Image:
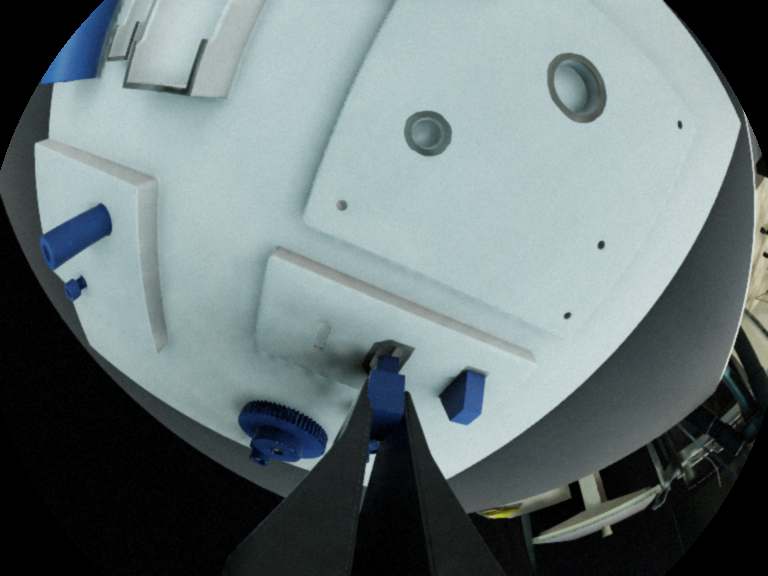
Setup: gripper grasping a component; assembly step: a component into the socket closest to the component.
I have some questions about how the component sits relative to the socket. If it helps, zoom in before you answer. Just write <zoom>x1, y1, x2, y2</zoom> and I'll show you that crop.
<zoom>320, 330, 440, 450</zoom>
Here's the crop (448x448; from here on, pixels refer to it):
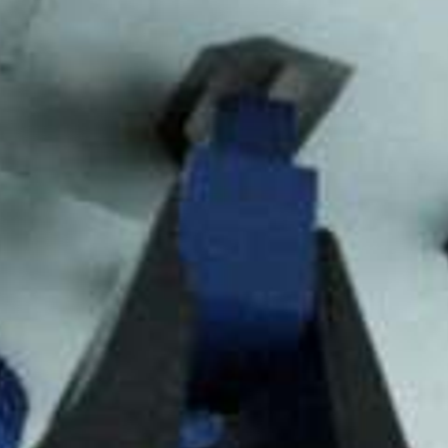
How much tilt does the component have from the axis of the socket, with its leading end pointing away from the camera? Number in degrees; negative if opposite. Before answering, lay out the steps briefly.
If it were straight, the component would be seen about 48° from end-on
It's seen about 48° from end-on
Its back end leans 48 - 48 = 0°
Answer: 0
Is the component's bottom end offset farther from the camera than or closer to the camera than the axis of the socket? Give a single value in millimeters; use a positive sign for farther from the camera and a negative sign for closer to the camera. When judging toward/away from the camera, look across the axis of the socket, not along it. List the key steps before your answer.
Leading end at (242, 147), socket at (243, 115)
Gap along the axis ≈ 2.9 mm
Pushed straight in, it lands at (244, 128)
Its miss has a component of 12.1 px farther from the camera
Scale that way ≈ 6.27 px/mm
Offset = 12.1 / 6.27 = 1.9 mm
Answer: +1.9
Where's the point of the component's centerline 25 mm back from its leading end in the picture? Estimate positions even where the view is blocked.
(218, 345)
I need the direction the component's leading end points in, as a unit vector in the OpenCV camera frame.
[0.09, -0.50, 0.86]
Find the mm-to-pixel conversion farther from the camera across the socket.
6.3
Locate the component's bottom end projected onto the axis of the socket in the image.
(240, 135)
